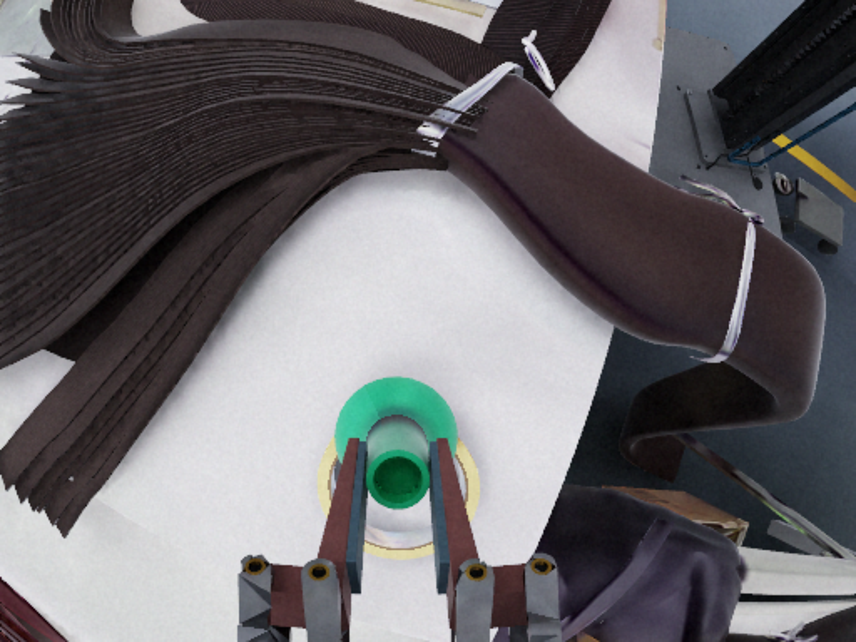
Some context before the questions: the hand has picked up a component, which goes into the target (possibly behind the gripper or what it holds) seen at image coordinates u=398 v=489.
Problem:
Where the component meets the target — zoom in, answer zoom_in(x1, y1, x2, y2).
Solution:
zoom_in(220, 190, 620, 590)
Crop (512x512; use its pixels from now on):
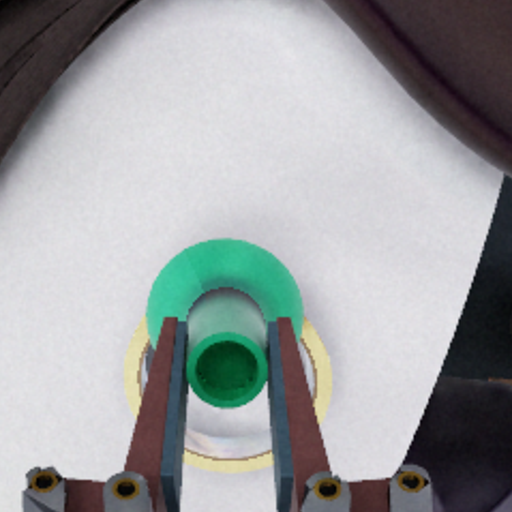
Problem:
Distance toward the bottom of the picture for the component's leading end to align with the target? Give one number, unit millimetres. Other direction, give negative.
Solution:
32.2
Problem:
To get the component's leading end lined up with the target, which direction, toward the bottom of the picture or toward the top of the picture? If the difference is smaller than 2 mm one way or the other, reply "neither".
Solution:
down
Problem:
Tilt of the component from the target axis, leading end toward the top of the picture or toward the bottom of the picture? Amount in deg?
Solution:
0°
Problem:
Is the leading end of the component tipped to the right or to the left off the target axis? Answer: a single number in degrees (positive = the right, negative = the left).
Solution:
-4
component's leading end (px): (224, 316)
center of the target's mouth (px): (227, 382)
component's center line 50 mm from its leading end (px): (226, 342)
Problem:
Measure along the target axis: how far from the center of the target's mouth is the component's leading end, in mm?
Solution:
Unclear from this far: probably 0 to 21 mm. A closer look would help.
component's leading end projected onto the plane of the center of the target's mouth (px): (225, 314)
